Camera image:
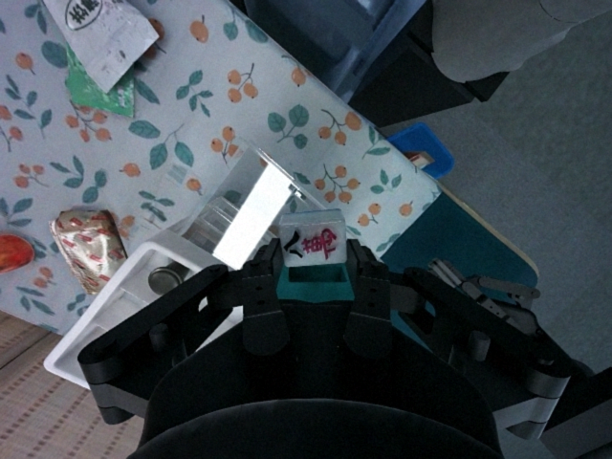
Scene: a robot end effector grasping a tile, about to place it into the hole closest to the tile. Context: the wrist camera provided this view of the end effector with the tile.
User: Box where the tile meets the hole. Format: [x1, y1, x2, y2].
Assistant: [190, 220, 360, 390]
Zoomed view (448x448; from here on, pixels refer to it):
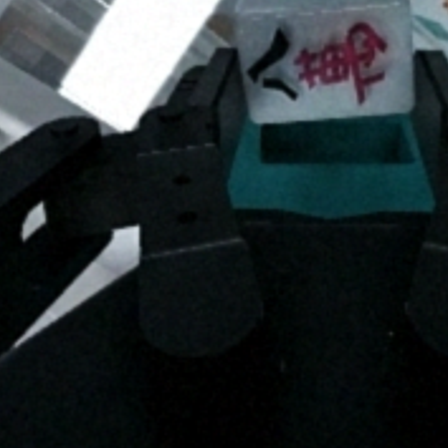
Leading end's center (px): [331, 100]
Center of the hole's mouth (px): [334, 141]
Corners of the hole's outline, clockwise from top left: [261, 122], [400, 122], [416, 164], [258, 164]
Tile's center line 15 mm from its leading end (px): [326, 52]
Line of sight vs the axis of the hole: 60°
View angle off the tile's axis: 59°
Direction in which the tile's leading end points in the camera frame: [0.11, 0.91, 0.40]
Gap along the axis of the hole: 25.7 mm
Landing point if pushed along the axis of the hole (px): [328, 179]
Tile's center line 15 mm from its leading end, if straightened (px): [334, 50]
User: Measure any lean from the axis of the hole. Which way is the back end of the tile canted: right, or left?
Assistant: It's canted left.
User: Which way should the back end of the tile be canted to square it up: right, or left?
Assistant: It should be canted right.
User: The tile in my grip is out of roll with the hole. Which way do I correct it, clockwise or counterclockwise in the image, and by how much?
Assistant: Counterclockwise, by 4°.
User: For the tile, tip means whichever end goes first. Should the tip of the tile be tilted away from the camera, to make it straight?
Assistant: No
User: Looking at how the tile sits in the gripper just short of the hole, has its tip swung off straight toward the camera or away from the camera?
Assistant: Its tip has swung 5° away from the camera.
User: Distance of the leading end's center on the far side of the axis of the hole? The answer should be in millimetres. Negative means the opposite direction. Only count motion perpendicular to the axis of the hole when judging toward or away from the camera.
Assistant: -21.3
